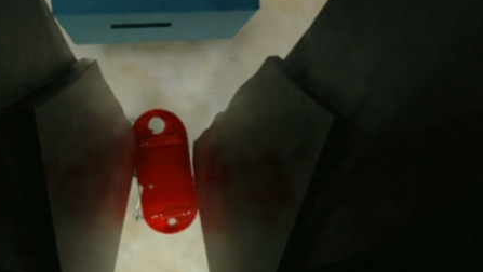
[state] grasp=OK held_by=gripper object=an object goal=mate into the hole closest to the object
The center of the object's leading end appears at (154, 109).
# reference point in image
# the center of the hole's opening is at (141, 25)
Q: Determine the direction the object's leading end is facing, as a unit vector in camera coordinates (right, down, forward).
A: [-0.16, -0.99, -0.02]
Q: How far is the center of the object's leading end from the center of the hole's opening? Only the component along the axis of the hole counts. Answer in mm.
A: 32.8 mm
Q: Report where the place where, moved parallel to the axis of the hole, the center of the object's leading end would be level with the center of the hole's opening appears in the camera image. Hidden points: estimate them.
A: (147, 24)
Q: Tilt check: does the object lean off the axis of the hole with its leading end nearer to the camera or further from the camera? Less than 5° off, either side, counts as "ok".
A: ok
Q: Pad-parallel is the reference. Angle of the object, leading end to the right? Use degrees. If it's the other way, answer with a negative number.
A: -12
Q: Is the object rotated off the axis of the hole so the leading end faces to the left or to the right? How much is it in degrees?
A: Left, 5°
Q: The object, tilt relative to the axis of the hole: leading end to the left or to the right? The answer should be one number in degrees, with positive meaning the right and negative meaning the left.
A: -5
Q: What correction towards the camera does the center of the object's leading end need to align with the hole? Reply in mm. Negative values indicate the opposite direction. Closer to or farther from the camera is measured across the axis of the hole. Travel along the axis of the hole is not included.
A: -1.1
